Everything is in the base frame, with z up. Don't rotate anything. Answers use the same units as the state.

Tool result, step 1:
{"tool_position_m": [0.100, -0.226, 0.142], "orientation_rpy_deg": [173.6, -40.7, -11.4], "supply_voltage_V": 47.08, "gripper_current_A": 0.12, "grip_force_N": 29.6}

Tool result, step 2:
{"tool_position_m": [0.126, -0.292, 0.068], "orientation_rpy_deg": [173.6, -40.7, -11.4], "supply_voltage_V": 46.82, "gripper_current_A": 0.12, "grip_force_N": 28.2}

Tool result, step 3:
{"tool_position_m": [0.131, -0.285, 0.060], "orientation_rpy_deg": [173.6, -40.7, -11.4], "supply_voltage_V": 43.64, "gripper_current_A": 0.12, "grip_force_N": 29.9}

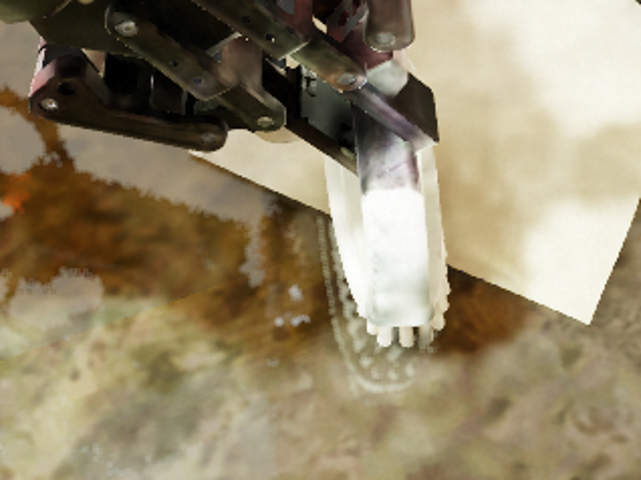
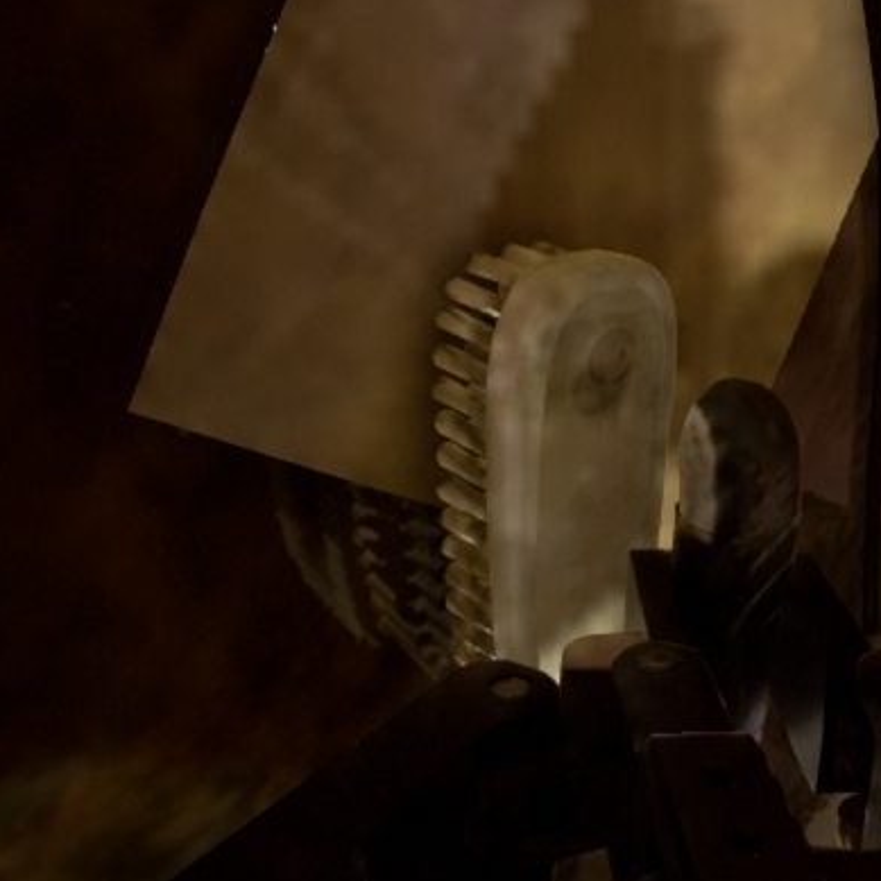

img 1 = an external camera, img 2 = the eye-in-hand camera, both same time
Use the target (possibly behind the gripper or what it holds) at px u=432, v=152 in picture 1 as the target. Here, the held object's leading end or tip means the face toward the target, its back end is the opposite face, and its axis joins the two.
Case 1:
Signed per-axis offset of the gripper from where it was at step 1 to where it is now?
[0.031, -0.059, -0.082]

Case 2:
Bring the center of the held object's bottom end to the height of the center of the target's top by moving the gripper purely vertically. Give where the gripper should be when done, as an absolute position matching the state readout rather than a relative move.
[0.131, -0.285, 0.057]

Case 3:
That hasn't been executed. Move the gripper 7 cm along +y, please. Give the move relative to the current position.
[0.000, 0.070, 0.000]
